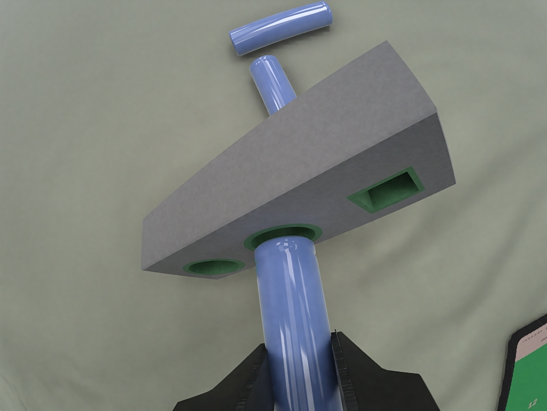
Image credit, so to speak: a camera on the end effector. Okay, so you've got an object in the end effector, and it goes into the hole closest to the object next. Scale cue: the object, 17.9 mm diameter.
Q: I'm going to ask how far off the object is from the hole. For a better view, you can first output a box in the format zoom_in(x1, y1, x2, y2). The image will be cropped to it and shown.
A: zoom_in(110, 91, 430, 411)
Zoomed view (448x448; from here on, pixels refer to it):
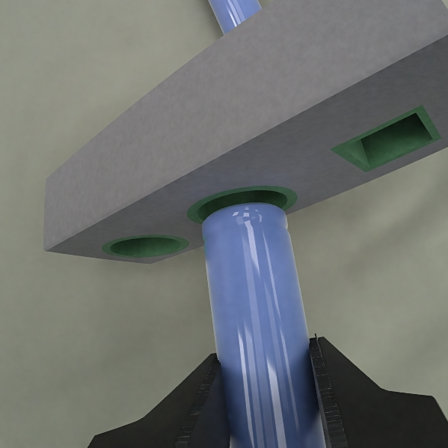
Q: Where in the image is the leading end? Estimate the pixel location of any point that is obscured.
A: (243, 217)
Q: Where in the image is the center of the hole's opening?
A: (242, 208)
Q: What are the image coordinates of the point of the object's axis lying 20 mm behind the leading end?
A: (257, 311)
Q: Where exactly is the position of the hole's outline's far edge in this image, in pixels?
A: (244, 221)
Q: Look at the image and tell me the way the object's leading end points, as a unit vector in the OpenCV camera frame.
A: [-0.13, -0.86, 0.49]
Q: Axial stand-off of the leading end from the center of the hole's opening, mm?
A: 2.9 mm
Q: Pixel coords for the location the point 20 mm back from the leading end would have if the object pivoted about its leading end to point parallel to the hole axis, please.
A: (258, 311)
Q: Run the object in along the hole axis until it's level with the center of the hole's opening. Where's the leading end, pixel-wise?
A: (241, 204)
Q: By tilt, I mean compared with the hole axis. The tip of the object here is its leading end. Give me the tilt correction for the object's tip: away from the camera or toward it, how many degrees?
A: Toward the camera, 3°
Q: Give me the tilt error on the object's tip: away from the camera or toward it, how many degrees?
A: Away from the camera, 3°
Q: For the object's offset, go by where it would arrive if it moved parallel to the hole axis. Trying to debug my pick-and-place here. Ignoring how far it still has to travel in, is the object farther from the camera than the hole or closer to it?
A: Closer
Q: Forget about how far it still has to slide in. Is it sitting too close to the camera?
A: Yes
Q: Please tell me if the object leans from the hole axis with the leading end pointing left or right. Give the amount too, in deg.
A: 0°
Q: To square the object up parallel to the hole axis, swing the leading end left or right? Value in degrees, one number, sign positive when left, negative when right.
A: 0
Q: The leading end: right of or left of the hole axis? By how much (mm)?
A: 0.2 mm left
